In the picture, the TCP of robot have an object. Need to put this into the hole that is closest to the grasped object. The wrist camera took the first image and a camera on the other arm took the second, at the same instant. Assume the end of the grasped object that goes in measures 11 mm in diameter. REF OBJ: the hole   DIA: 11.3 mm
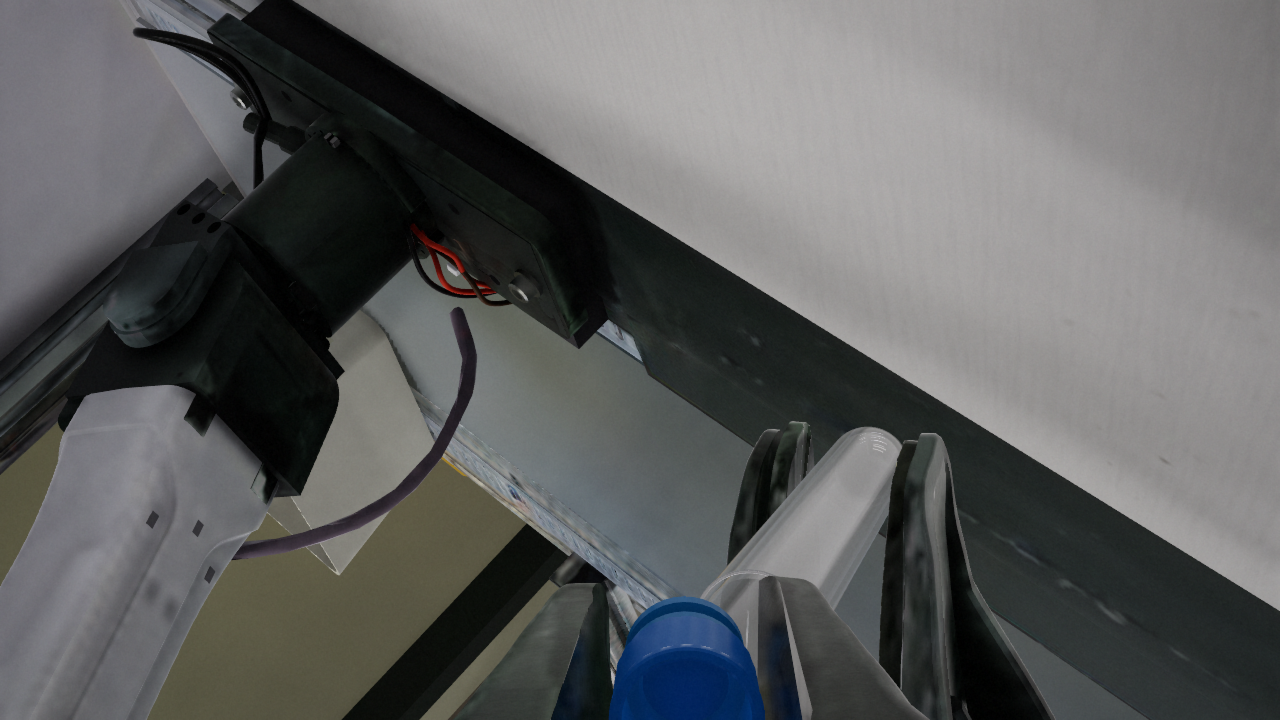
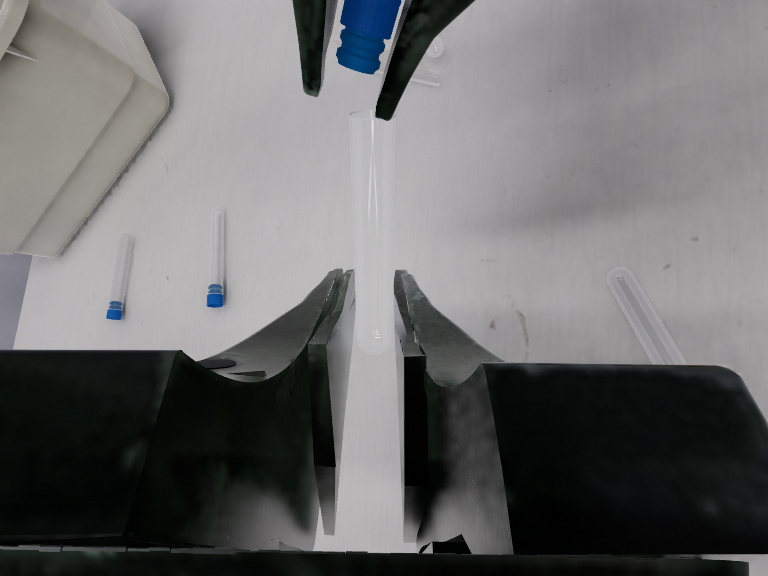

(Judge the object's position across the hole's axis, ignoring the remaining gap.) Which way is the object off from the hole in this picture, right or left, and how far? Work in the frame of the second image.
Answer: Left, 3.9 mm
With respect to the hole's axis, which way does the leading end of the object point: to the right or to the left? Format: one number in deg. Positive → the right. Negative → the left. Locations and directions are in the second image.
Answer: -16.4
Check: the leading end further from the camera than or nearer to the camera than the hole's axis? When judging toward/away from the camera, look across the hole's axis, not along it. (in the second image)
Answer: Further
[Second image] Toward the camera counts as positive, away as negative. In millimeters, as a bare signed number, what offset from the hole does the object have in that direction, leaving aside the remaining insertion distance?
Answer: -1.7
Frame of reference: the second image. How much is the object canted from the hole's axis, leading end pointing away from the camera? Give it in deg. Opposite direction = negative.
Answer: +2.2
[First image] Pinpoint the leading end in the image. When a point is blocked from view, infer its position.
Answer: (684, 647)
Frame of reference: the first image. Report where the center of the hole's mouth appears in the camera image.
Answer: (752, 629)
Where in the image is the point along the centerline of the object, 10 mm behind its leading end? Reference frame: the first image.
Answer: (685, 690)
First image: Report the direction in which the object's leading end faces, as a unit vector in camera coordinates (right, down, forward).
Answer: [0.02, -0.18, 0.98]
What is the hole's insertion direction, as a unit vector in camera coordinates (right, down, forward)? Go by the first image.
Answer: [0.30, -0.16, 0.94]
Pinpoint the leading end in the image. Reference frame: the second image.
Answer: (356, 68)
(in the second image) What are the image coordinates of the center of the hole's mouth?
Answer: (372, 114)
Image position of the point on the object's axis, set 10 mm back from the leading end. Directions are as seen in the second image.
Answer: (367, 23)
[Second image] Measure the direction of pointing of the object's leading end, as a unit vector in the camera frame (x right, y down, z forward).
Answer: [-0.29, 0.81, 0.51]
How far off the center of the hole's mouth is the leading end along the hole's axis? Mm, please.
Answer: 10.5 mm
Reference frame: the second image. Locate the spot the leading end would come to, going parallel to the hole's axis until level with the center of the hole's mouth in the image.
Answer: (357, 113)
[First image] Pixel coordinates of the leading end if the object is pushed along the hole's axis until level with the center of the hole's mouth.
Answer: (713, 611)
